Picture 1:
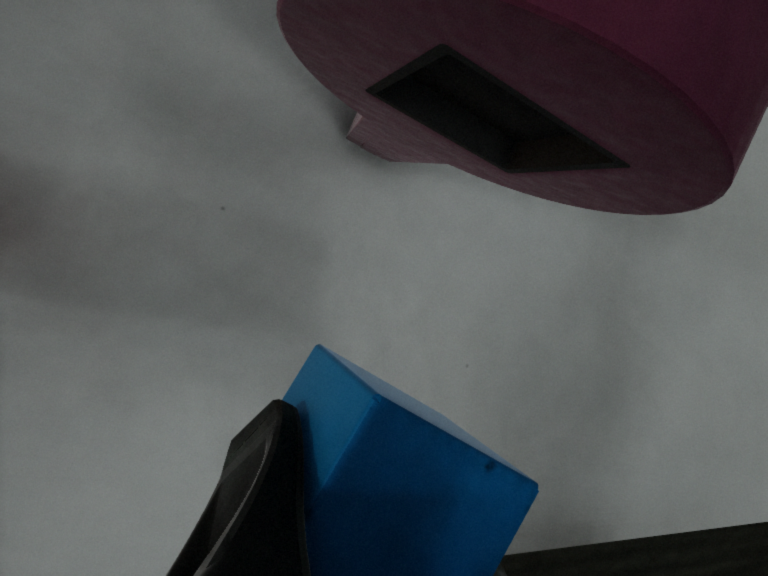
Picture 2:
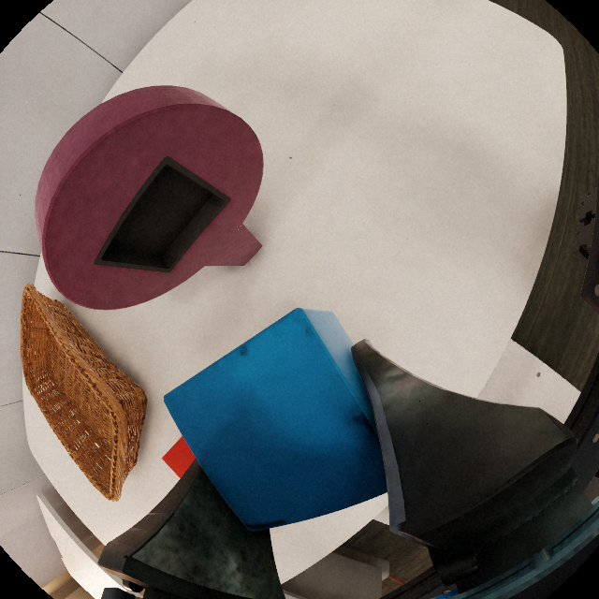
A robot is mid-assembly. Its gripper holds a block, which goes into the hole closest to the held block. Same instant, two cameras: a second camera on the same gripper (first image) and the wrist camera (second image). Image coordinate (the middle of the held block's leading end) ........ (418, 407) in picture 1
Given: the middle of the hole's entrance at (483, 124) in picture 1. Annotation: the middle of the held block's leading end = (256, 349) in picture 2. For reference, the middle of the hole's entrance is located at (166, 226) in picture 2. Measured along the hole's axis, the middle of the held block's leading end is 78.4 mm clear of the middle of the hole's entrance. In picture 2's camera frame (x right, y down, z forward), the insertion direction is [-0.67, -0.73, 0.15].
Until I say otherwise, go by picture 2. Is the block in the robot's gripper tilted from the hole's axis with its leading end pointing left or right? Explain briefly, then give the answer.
Leading end at (256, 349)
50 mm back along its center line: (334, 471)
If it were straight, that would be at (356, 455)
The difference has a component of 27.2 px left
At about 2.91 px/mm, that's 27.2 / 2.91 = 9.3 mm
Its rear end leans asin(9.3 / 50) = 11° that way, so its leading end points right
So: right

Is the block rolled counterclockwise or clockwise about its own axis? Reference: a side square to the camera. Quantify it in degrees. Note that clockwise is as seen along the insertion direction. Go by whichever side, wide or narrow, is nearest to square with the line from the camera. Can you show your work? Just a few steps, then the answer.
Across its leading end, its midline runs from (205, 381) to (320, 308)
Square to the camera, that would run from (192, 384) to (320, 312)
So it's rolled about 25° counterclockwise
So: counterclockwise, 25°

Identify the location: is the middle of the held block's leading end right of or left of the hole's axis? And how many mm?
left, 2.0 mm

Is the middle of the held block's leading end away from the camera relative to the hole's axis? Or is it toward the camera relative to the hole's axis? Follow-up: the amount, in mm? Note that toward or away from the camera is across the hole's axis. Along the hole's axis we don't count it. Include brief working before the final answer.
Picture 2: leading end at (256, 349), hole at (166, 226)
Picture 1: leading end at (418, 407), hole at (483, 124)
Let g be the gap along the axis, d the offset away from picture 2's camera, and s the offset to the right in picture 2
s ≈ -2.0 mm
In picture 2 it looks 47.6 mm out along the axis: 0.78 g + 0.63 d + 0.01 s = 47.6
In picture 1 it looks 14.2 mm across the axis (right is positive): -0.74 d + 0.67 s = 14.2
Solving: g = 78.0 mm, d = -21.0 mm
So: toward, 21.0 mm

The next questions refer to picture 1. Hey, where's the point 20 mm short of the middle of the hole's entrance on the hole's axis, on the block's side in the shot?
(455, 189)

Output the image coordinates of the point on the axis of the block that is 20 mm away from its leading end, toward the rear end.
(379, 475)

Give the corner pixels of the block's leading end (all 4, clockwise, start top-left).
(316, 341), (444, 415), (544, 487), (377, 393)

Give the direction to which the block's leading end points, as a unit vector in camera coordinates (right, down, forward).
[0.52, -0.85, 0.10]

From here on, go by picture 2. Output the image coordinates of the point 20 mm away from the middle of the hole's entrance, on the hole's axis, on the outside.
(185, 252)

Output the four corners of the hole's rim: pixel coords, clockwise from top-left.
(166, 163), (225, 201), (169, 269), (100, 260)

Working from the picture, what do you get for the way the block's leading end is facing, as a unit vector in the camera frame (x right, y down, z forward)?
[-0.52, -0.83, 0.19]

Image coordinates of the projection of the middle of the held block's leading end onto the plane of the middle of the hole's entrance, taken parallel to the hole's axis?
(146, 205)

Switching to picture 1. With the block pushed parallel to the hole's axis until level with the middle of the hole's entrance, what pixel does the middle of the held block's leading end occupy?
(543, 128)

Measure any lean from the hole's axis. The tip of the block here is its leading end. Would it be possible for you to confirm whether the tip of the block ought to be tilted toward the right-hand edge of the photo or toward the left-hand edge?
It ought to be tilted toward the left-hand edge.

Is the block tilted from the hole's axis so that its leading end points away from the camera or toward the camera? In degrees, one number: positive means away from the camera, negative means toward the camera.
+8

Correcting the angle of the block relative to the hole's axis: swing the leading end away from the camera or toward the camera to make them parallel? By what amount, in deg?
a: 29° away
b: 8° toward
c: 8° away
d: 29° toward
b
